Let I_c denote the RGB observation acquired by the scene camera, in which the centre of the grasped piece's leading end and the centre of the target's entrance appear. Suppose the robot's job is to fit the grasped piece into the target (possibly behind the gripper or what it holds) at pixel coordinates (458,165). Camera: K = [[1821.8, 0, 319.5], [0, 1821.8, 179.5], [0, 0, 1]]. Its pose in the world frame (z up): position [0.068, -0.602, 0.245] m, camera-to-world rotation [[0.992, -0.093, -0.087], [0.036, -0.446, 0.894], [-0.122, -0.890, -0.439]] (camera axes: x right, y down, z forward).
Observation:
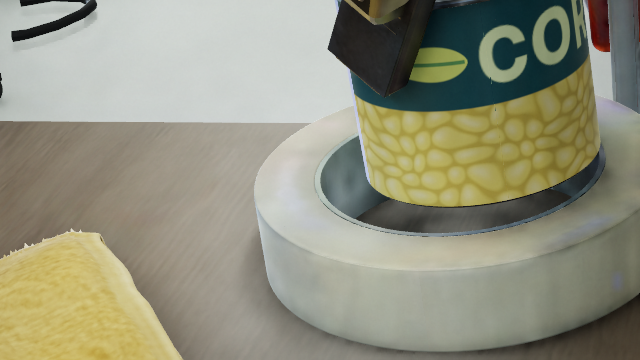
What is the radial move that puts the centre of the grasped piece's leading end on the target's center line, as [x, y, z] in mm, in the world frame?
[-6.7, 4.2, 0.0]
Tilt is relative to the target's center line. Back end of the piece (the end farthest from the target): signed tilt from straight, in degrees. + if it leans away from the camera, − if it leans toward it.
3°
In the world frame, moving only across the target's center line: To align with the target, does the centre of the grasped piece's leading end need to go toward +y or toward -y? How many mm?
4 mm +y
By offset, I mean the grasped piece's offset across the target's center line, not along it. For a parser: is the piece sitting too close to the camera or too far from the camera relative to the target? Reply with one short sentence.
It is too close to the camera.
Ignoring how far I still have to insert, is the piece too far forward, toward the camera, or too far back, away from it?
It's too far forward.
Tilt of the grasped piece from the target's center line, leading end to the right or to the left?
right
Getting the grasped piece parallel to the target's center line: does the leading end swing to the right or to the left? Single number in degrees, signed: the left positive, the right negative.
3
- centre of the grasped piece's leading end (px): (482, 156)
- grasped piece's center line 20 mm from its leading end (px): (472, 88)
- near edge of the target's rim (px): (463, 232)
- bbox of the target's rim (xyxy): [319, 107, 597, 232]
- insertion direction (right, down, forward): [0.12, 0.89, 0.44]
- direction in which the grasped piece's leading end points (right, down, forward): [0.17, 0.90, 0.39]
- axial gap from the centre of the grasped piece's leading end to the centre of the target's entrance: 4 mm
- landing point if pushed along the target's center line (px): (483, 170)
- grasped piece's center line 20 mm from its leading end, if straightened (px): (476, 89)
